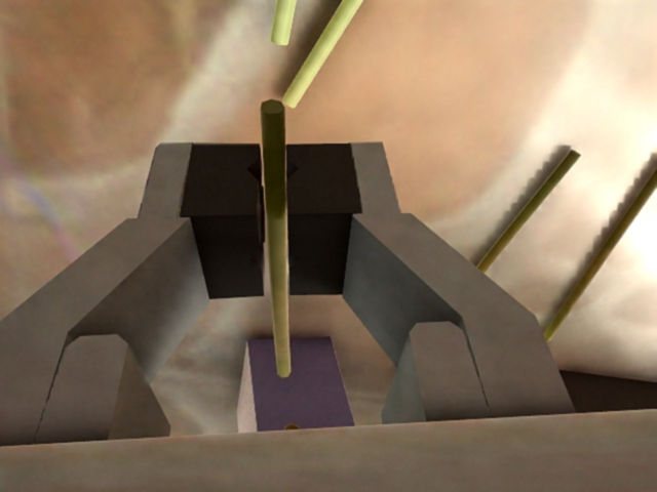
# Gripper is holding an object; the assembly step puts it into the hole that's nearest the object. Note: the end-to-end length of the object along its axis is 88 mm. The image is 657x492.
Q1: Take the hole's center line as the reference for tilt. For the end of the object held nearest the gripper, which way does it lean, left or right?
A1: left

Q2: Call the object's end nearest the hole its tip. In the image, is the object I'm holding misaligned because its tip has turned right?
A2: Yes

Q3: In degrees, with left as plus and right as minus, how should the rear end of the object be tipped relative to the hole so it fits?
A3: -6°

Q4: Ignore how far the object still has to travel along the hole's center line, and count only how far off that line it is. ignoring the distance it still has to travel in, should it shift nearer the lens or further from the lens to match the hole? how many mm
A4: further from the lens, 2.3 mm

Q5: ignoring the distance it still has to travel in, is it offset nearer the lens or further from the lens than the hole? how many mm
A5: nearer the lens, 2.3 mm

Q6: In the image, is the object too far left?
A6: Yes

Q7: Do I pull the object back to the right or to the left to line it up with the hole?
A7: right

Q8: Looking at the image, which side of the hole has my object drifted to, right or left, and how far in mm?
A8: Left, 7.0 mm

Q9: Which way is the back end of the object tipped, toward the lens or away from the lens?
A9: Toward the lens

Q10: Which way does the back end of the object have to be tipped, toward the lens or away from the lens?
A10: Away from the lens

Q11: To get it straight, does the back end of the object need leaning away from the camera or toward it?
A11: Away from the camera
